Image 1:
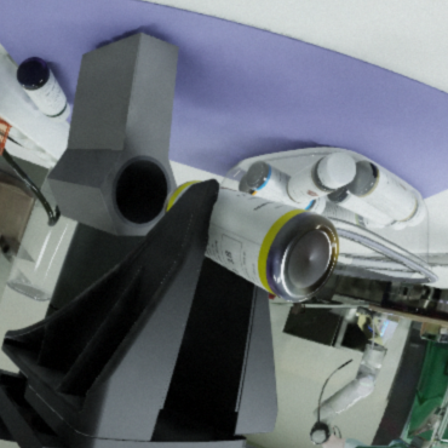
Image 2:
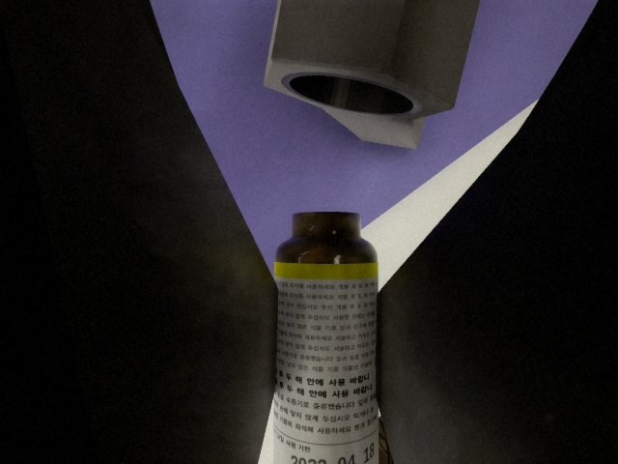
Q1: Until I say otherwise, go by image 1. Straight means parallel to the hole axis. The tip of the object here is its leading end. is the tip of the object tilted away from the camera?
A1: yes

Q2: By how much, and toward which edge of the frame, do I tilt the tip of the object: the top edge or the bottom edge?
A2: 6° toward the bottom edge

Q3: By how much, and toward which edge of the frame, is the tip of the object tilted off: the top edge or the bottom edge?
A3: 6° toward the top edge

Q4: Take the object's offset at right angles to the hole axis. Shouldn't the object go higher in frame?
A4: Yes

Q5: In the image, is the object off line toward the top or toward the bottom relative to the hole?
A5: Toward the bottom
